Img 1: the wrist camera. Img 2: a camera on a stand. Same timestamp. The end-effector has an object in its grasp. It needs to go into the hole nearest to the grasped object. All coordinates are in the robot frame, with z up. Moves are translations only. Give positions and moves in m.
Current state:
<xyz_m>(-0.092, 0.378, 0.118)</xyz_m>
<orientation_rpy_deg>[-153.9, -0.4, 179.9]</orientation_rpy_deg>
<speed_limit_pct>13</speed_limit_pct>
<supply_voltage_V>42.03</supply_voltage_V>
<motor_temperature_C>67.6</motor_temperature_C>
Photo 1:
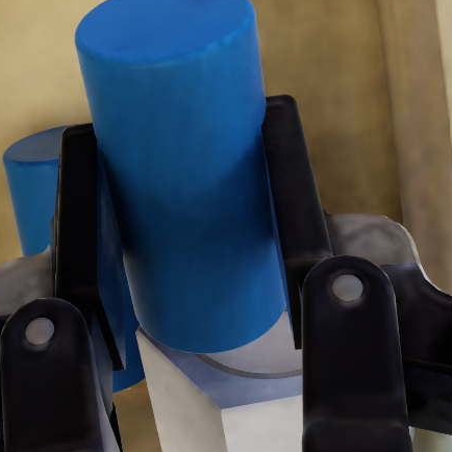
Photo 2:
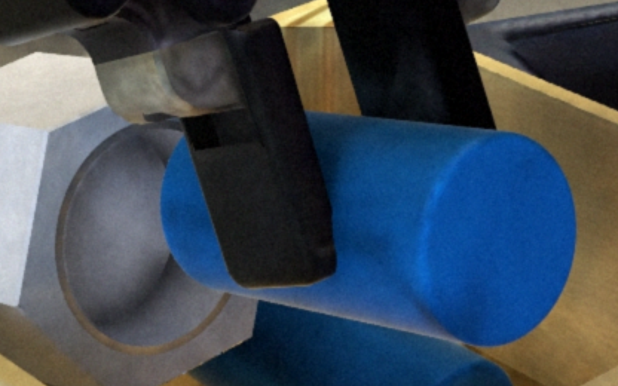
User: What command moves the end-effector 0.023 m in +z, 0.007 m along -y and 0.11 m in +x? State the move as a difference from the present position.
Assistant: (0.110, -0.007, 0.023)
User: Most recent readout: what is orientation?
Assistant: [-153.9, -0.4, 179.9]
